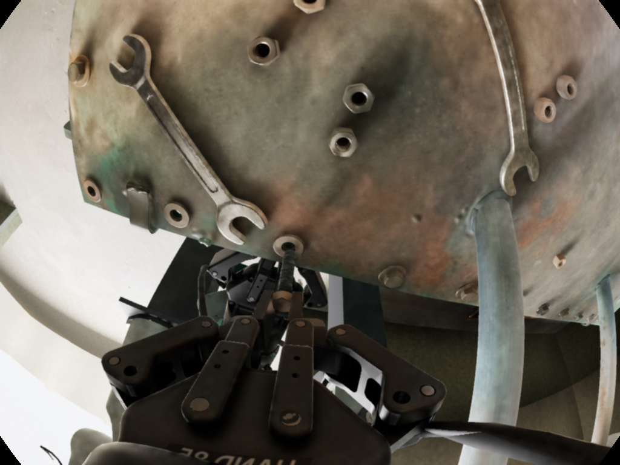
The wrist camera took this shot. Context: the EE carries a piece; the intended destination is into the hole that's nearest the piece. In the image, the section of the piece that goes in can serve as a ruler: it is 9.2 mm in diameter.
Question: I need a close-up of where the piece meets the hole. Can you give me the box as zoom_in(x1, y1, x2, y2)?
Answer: zoom_in(250, 210, 350, 310)
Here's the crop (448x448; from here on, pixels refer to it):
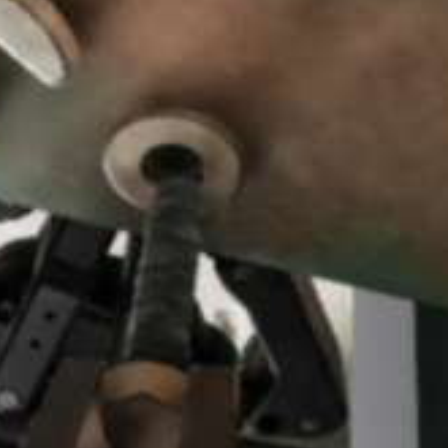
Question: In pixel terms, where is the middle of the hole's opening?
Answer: [173, 168]
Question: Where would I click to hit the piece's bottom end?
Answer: [179, 193]
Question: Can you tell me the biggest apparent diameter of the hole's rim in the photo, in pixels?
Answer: 68 px
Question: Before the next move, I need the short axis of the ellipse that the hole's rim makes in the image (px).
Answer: 49 px
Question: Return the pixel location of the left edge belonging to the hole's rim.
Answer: [139, 161]
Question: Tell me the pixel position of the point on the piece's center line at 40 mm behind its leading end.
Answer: [151, 392]
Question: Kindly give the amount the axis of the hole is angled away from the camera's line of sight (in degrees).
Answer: 43.0 deg
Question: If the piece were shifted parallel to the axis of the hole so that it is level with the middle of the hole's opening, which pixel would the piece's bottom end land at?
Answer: [181, 181]
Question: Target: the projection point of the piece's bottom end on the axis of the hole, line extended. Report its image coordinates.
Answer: [171, 179]
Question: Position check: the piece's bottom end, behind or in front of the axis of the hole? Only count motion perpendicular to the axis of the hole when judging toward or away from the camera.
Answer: behind
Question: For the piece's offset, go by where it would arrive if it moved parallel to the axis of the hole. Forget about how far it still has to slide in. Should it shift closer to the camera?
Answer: Yes
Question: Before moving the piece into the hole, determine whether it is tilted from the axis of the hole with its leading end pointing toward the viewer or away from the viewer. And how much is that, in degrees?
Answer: toward, 1.0 deg
